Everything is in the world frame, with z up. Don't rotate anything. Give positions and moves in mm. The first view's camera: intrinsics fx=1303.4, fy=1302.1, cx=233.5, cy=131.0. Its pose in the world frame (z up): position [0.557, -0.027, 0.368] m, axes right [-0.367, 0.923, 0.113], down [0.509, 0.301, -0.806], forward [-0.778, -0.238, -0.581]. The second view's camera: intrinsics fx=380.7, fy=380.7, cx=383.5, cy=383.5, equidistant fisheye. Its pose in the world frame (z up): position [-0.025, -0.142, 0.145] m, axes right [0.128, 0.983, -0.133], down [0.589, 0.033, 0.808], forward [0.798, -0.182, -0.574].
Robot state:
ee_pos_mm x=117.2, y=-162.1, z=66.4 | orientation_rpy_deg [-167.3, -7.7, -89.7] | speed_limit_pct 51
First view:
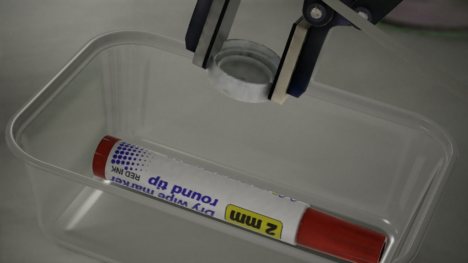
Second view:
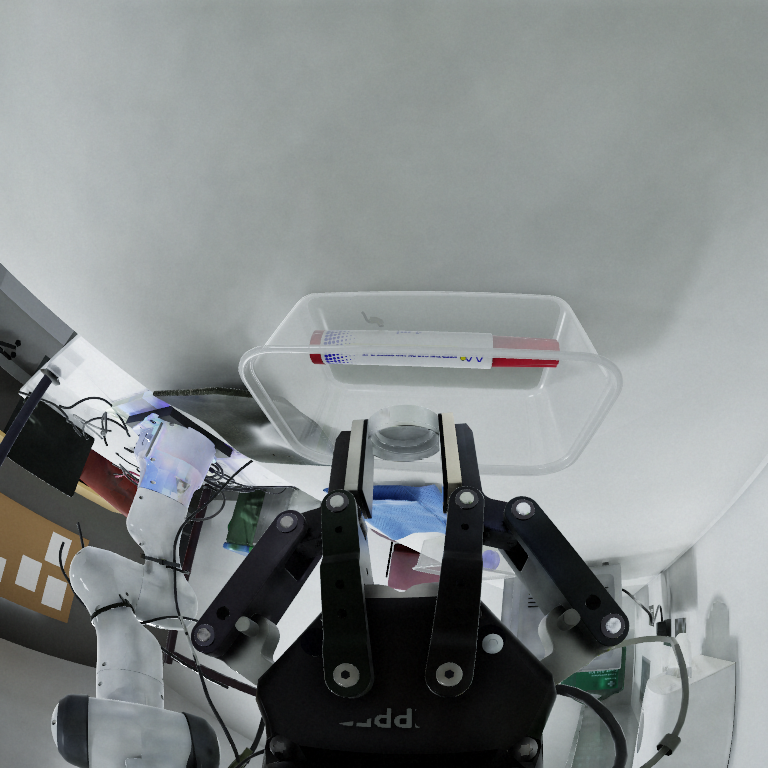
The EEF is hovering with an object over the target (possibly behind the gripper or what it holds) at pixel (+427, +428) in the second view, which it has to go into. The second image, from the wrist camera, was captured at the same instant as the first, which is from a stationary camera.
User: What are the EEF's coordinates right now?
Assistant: x=117.2, y=-162.1, z=66.4
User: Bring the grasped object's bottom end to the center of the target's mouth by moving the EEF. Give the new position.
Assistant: x=140.4, y=-153.9, z=54.4
